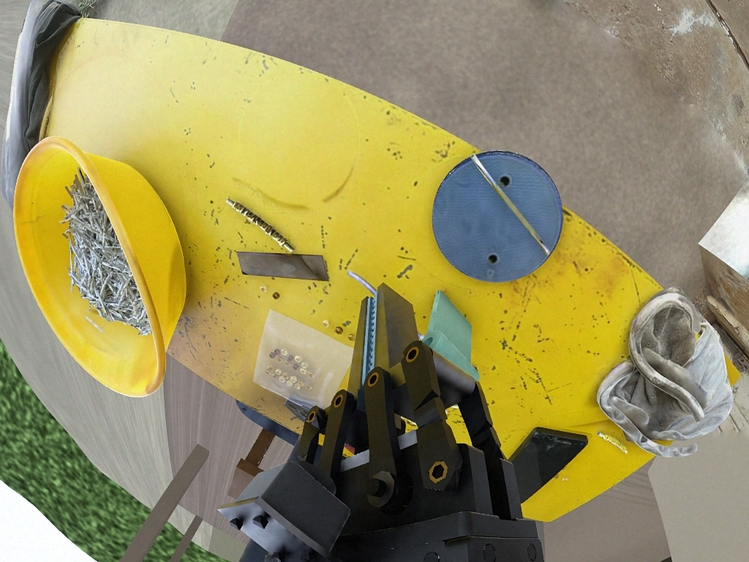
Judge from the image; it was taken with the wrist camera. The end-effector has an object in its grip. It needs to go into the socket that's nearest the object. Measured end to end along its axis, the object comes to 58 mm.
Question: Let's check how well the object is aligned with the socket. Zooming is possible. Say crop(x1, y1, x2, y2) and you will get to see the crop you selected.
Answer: crop(380, 300, 480, 400)
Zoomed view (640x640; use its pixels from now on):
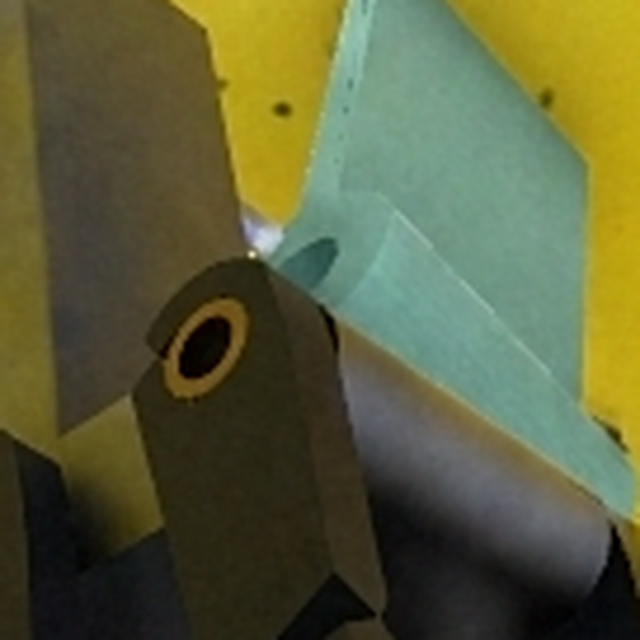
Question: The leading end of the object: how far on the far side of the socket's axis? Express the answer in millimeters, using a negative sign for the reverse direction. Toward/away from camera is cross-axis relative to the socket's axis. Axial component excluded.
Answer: +1.5
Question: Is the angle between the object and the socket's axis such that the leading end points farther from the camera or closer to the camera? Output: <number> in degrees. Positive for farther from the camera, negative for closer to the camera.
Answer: -6.7
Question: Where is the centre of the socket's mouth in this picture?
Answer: [297, 275]
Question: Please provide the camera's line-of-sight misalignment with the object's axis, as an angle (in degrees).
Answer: 72.4
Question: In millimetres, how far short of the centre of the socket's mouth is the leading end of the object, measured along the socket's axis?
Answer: 2.8 mm
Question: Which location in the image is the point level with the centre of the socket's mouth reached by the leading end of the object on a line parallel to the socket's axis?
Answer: [295, 268]
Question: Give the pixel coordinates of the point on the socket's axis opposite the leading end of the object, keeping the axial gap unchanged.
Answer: [278, 254]
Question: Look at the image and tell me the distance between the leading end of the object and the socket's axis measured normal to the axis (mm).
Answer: 1.5
